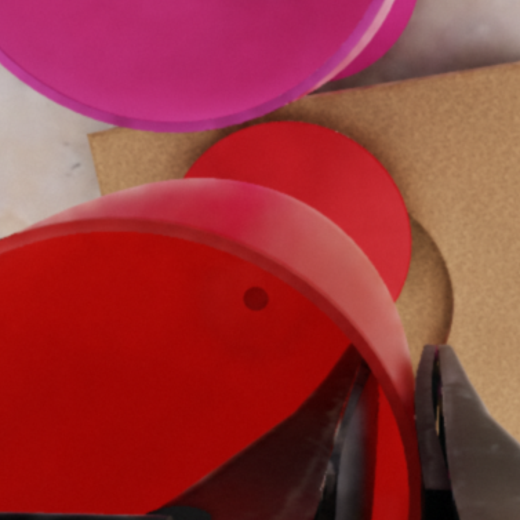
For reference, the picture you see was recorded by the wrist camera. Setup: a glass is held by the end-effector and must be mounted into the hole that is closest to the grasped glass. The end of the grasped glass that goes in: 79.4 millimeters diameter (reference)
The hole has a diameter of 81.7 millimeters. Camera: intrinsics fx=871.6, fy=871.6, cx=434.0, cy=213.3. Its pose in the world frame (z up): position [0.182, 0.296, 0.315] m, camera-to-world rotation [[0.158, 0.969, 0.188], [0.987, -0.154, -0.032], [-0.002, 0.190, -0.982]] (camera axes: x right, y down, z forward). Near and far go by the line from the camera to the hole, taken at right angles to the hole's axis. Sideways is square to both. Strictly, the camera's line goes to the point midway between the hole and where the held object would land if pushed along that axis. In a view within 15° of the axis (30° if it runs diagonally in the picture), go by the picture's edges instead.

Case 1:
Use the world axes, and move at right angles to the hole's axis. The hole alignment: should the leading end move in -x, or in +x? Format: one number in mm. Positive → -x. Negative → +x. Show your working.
Move right ≈ 22.3 mm, along [0.61, 0.79, 0.00]
Move away from the camera ≈ 13.9 mm, along [0.79, -0.61, 0.00]
x: 22.3 × 0.61 + 13.9 × 0.79 = 24.6 mm
Answer: -24.6
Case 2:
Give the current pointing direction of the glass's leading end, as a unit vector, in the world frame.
[0.00, -0.03, -1.00]
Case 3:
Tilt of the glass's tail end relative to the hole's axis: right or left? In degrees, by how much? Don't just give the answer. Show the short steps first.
Leading end at [290, 242]
50 mm back along its center line: [264, 283]
If it were straight, that would be at [260, 283]
The difference has a component of 4.2 px right
At about 3.71 px/mm, that's 4.2 / 3.71 = 1.1 mm
Its tail end leans asin(1.1 / 50) = 1° that way, so its leading end points left
Answer: Right, 1°
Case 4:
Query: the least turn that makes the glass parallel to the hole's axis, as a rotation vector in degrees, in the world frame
[1, 0, 0]
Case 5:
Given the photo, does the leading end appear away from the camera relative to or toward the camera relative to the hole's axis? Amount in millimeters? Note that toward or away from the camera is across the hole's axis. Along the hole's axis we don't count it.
Toward, 13.9 mm
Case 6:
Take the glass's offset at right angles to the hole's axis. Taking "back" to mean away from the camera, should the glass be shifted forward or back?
back
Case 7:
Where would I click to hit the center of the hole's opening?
[332, 304]
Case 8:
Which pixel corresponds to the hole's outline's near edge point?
[390, 200]
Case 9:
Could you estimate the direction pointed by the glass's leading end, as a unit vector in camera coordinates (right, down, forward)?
[-0.02, -0.19, 0.98]
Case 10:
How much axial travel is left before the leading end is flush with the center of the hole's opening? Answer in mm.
5.3 mm
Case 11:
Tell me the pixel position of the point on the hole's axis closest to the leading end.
[330, 309]
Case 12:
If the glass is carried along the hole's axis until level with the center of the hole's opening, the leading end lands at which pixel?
[292, 238]
